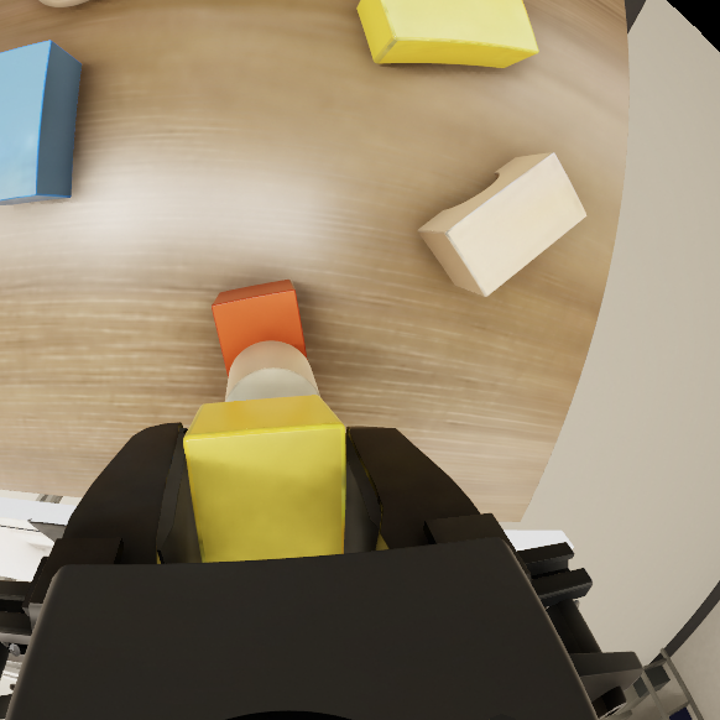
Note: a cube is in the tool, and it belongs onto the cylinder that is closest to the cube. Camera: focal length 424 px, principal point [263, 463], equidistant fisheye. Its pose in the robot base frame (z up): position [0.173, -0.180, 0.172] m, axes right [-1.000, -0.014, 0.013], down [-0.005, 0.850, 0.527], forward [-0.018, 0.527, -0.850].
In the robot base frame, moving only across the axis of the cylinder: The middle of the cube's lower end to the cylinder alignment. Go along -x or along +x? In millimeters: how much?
3.0 mm -x
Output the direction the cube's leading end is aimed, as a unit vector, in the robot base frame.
[0.01, 0.22, -0.98]
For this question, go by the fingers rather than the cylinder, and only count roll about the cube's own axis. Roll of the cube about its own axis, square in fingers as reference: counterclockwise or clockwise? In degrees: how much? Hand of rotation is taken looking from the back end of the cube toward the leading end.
1.3° counterclockwise
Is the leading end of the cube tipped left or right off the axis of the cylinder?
left
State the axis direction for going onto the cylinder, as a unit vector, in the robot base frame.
[0.00, 0.00, -1.00]
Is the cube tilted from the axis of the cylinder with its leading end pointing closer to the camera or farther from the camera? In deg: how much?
12.4° farther
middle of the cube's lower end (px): [264, 455]
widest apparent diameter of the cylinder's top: 101 px
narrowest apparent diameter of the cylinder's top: 91 px
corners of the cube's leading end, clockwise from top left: [199, 403], [320, 393], [324, 503], [213, 512]
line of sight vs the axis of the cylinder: 25.5°
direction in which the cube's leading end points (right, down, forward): [-0.03, -0.33, 0.94]
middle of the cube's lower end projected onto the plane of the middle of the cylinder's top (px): [263, 418]
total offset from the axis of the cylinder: 3.1 mm
